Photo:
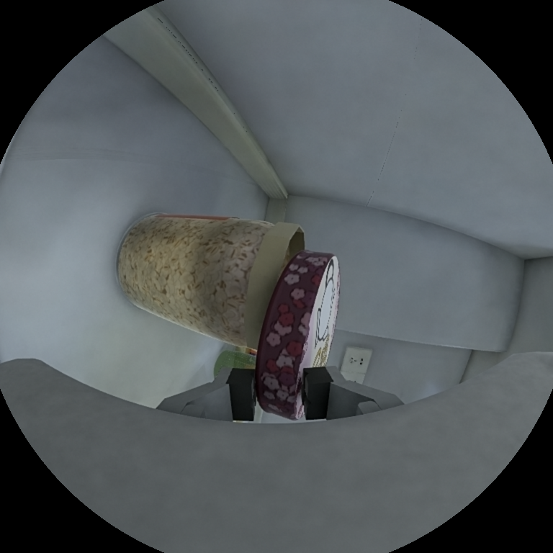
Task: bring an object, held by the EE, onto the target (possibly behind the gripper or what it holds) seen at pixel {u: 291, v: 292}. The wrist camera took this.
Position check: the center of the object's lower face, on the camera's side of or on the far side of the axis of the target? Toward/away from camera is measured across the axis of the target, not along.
Camera's side
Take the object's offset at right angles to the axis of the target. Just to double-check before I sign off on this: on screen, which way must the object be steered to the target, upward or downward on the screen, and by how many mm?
Upward, 26 mm
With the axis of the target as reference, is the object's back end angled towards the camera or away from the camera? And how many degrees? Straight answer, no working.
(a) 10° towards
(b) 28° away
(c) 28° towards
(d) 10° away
a
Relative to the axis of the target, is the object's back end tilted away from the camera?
No
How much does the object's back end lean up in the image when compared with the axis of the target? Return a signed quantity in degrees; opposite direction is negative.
1
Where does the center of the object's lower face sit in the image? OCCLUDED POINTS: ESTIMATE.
[295, 333]
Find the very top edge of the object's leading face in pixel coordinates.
[311, 254]
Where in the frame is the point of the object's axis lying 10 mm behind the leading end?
[311, 336]
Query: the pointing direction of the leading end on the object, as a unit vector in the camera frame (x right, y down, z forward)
[-0.90, -0.12, 0.41]
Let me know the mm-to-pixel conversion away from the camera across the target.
0.3
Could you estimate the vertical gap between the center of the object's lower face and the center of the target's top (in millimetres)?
11
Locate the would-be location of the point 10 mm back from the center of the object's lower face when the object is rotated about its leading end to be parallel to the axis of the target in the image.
[311, 336]
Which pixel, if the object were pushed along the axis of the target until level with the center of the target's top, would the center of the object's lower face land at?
[278, 329]
